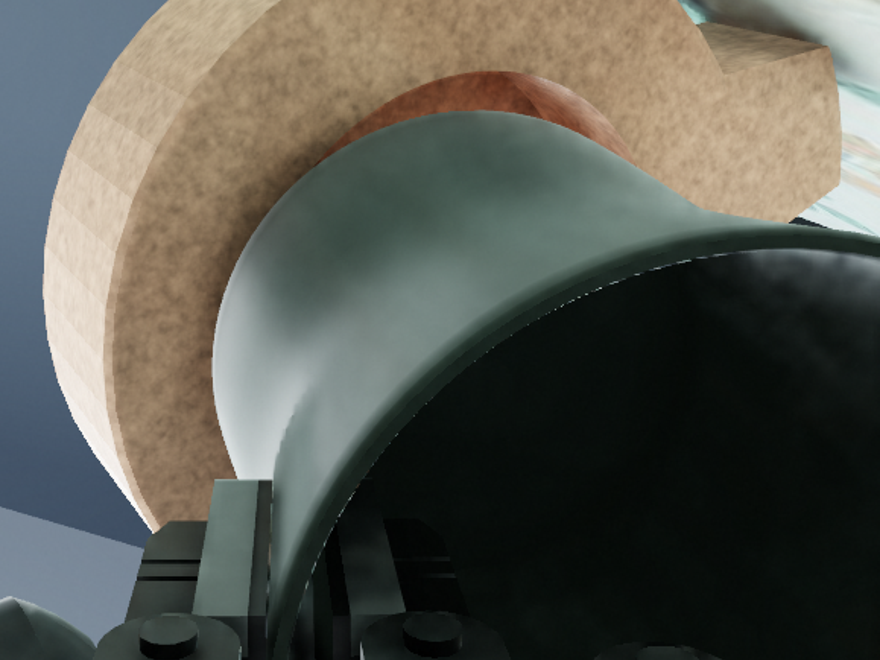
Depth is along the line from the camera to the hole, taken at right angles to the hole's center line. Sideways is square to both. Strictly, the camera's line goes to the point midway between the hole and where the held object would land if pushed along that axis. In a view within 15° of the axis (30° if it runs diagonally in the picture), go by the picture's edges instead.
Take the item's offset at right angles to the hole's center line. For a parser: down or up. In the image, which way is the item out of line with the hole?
down

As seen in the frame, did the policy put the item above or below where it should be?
Below

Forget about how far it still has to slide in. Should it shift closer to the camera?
No

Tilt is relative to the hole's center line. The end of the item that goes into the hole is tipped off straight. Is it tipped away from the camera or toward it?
away
